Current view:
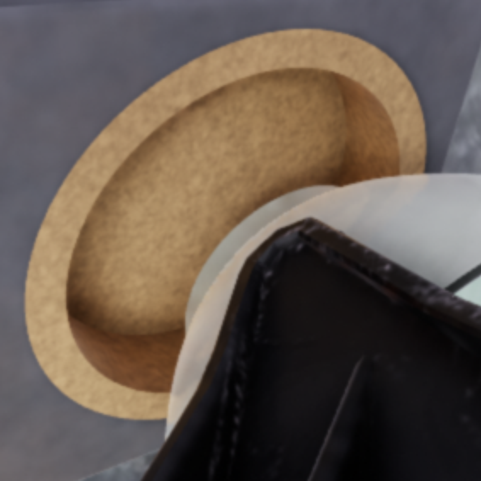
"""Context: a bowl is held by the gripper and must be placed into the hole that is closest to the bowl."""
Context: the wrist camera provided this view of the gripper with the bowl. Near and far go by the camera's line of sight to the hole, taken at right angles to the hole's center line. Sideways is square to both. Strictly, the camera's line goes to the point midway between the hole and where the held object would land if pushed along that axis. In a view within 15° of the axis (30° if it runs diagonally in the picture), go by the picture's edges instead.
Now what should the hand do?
Shift the bowl 16.8 mm toward the camera. Then guide it straight in.
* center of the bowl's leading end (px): (285, 283)
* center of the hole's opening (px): (250, 244)
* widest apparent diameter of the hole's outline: 391 px
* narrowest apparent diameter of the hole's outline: 252 px
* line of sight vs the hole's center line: 50 degrees
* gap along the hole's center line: 2.1 mm
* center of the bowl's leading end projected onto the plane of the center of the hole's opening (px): (280, 277)
